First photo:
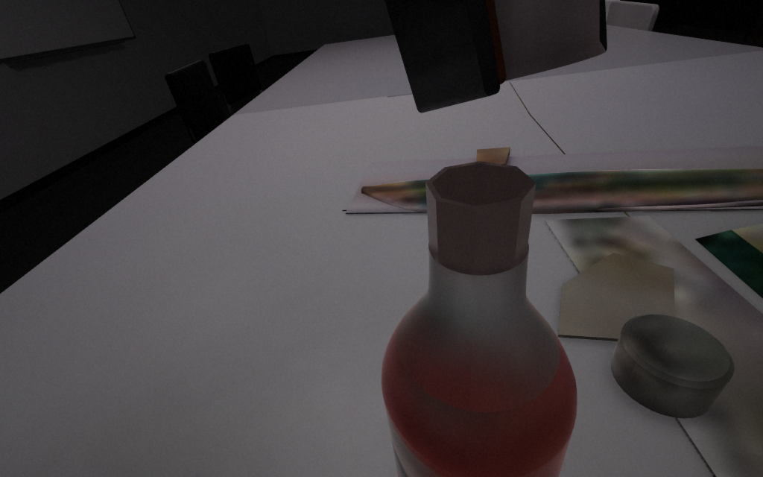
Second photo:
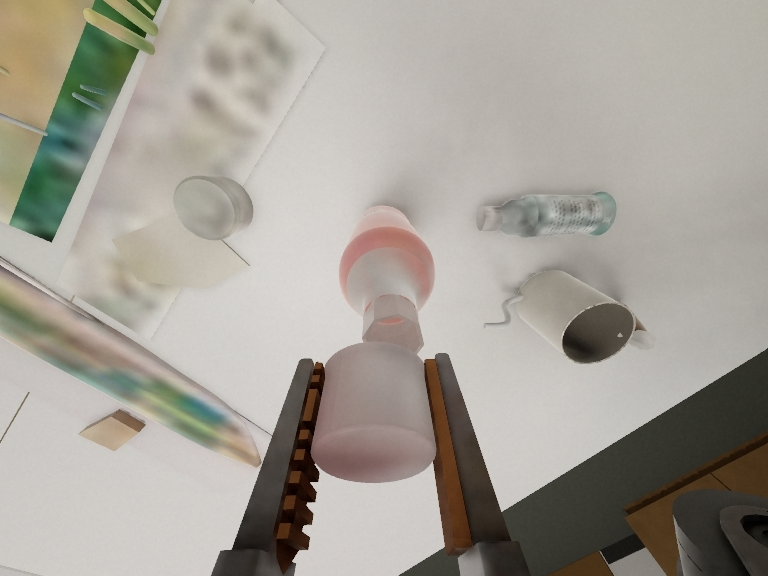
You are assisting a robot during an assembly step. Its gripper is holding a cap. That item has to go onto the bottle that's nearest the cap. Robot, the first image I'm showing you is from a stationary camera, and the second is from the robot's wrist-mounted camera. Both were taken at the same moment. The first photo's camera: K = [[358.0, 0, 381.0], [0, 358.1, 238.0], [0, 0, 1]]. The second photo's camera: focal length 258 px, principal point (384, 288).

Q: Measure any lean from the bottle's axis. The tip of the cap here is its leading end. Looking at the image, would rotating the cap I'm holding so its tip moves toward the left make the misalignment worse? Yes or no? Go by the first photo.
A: No

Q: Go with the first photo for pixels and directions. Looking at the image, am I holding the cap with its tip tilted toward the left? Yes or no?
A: No

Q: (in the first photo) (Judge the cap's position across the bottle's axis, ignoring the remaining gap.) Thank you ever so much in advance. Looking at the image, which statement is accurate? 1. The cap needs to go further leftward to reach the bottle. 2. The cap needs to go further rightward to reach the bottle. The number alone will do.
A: 1

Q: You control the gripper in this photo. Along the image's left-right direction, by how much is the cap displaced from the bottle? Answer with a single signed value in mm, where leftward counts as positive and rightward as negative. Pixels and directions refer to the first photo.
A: -5.8 mm

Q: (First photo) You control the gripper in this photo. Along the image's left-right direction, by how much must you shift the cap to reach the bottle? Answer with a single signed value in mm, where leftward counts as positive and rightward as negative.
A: +5.8 mm

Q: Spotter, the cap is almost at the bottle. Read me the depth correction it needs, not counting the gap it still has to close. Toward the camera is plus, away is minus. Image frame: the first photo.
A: +4.4 mm

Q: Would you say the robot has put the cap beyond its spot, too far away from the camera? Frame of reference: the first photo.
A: Yes

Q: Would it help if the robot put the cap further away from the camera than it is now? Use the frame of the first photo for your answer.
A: No

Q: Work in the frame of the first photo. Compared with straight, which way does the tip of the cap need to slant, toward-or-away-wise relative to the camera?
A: Away from the camera

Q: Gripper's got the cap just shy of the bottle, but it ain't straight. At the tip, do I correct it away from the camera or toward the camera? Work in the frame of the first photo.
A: Away
